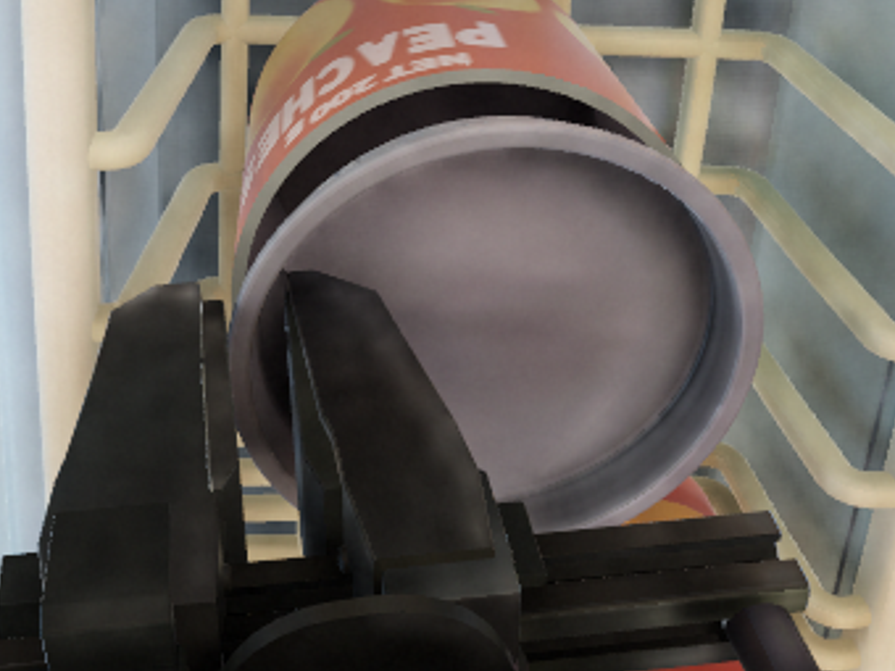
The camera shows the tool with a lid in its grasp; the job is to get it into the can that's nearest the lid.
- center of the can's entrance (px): (472, 296)
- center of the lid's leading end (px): (484, 323)
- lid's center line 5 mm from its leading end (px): (491, 347)
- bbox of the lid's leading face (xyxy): [251, 116, 714, 498]
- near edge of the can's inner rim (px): (414, 89)
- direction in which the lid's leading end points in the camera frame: [-0.07, -0.47, 0.88]
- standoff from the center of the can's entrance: 7 mm
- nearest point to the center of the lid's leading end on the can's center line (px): (480, 323)
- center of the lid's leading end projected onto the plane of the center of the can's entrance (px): (476, 296)

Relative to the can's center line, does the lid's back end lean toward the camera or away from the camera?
away

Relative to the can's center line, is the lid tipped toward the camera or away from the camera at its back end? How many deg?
6 degrees away

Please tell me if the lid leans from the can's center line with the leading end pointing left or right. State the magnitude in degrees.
1 degree left
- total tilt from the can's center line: 6 degrees
